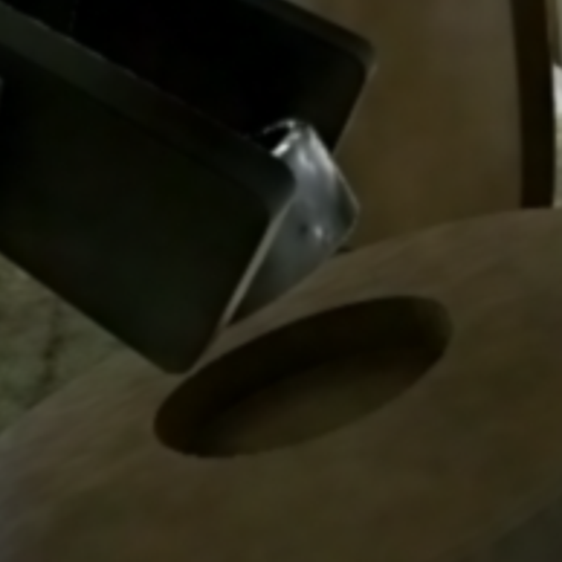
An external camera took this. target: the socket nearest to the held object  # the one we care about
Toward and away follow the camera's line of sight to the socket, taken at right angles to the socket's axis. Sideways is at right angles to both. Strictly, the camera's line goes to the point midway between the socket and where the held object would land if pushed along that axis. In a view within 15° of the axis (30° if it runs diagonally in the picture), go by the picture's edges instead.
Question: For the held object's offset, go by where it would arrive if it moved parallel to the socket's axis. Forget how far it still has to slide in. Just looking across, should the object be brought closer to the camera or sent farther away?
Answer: closer

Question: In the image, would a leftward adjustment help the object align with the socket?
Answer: No

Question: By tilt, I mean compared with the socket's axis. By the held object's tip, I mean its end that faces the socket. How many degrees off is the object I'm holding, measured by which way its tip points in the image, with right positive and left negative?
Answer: 9.7°
